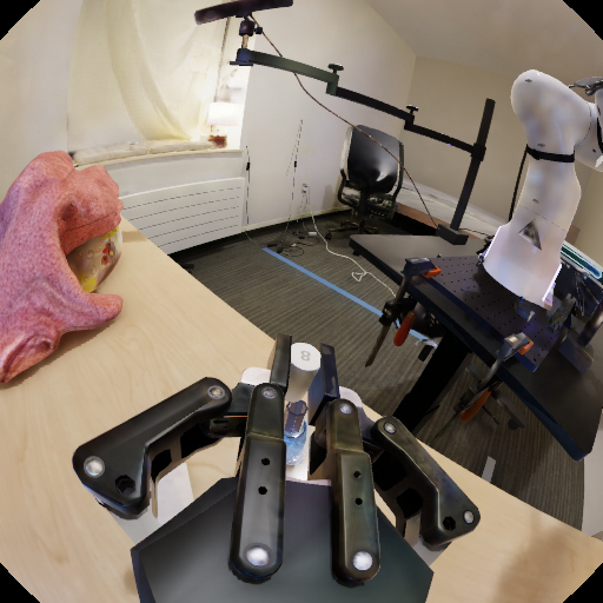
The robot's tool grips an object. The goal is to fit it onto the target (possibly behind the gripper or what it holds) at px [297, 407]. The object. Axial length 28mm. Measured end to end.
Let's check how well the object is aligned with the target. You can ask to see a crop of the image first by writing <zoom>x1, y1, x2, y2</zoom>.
<zoom>220, 330, 350, 460</zoom>
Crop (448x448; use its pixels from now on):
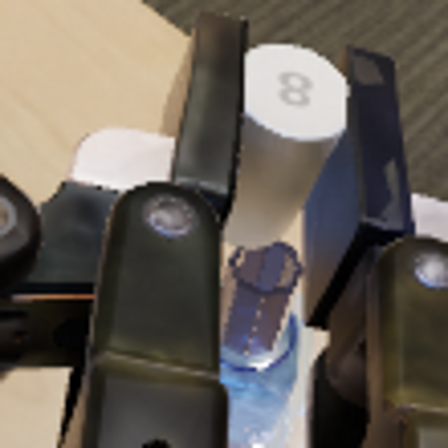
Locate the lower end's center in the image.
[240, 200]
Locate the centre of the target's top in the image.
[265, 265]
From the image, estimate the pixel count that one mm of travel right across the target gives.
5.7
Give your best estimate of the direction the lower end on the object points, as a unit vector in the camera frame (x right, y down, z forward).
[-0.30, 0.76, 0.58]
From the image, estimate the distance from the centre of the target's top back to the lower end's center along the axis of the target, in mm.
25
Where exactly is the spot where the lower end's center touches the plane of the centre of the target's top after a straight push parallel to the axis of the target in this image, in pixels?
[222, 282]
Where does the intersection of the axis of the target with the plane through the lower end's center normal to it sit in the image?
[288, 182]
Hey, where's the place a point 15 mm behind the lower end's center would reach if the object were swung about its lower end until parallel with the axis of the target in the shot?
[253, 138]
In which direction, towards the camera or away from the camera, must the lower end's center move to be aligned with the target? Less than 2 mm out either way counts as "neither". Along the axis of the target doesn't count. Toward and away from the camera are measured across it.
Away
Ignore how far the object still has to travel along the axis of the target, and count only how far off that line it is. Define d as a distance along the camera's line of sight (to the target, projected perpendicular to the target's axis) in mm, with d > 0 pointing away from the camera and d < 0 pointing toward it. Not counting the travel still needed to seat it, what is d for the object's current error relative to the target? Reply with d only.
-6
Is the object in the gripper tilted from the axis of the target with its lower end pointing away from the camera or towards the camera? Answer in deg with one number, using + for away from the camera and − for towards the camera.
+0.6
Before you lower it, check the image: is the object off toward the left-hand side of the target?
Yes
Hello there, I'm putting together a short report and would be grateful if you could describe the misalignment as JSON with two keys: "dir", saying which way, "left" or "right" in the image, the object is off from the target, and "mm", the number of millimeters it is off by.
{"dir": "left", "mm": 7}
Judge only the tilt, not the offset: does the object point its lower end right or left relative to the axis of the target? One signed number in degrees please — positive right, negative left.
-8.5
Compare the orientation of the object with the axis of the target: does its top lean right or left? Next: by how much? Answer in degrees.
8.5° right
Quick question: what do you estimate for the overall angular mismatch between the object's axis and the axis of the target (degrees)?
8.6
